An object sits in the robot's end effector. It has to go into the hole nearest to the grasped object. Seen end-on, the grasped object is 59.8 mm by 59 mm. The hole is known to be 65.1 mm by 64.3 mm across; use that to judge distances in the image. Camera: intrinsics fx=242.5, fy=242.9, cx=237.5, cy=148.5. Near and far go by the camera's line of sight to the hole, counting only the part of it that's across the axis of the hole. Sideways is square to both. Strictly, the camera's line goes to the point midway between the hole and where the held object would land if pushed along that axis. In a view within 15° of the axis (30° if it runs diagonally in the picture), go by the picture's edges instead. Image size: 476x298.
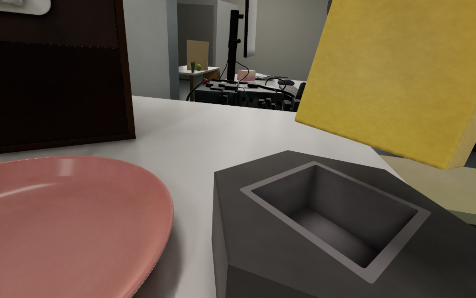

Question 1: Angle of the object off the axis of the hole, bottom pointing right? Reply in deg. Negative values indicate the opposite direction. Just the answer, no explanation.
-5

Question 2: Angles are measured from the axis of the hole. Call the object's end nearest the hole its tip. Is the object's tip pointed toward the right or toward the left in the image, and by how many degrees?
Toward the left, 5°

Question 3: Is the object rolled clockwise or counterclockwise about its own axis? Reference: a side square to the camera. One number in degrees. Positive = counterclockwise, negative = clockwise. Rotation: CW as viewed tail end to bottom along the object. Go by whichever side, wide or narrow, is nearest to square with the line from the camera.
-17

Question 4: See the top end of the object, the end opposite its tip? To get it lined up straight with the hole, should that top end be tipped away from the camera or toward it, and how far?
Toward the camera, 13 degrees.
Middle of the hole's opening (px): [332, 200]
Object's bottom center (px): [377, 144]
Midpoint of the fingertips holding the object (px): [404, 91]
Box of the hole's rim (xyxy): [250, 164, 419, 269]
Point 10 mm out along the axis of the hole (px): [336, 184]
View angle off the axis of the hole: 60°
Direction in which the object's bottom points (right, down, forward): [-0.26, 0.94, 0.23]
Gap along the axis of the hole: 36 mm
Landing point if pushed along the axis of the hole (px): [358, 206]
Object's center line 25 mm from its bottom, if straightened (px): [394, 91]
